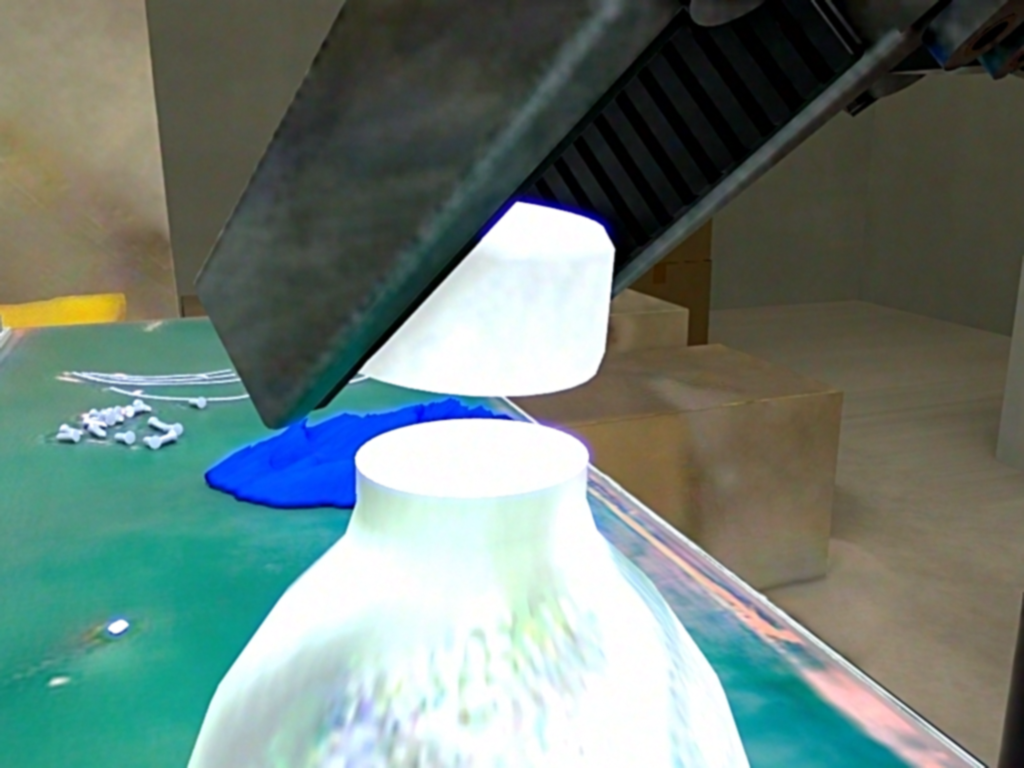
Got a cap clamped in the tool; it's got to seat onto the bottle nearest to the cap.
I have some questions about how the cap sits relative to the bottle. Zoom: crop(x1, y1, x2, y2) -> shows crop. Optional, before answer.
crop(230, 80, 710, 560)
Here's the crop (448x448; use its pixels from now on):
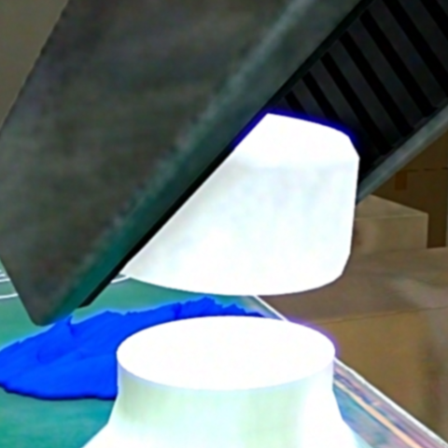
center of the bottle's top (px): [226, 348]
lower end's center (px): [216, 250]
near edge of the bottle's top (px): [227, 389]
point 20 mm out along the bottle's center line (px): [224, 206]
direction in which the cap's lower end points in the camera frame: [-0.10, 0.94, 0.32]
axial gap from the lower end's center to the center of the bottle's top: 0.014 m
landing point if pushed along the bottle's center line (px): [218, 345]

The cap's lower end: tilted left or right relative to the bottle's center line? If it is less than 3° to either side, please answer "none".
left

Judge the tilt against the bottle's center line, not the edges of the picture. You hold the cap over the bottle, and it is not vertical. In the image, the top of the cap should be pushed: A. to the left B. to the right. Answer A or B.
A

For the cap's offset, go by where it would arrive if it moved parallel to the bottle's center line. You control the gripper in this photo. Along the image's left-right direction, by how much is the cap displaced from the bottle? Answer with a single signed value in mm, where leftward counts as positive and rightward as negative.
+1 mm

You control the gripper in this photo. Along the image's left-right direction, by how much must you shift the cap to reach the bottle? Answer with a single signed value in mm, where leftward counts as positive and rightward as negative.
-1 mm

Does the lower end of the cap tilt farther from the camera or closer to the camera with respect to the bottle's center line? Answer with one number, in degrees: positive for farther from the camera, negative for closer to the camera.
4

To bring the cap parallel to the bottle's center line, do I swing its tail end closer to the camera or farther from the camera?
farther

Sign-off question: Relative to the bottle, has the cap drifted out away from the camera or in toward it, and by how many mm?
Out away from the camera, 1 mm

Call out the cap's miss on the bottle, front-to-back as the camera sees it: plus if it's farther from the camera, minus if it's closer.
+1 mm
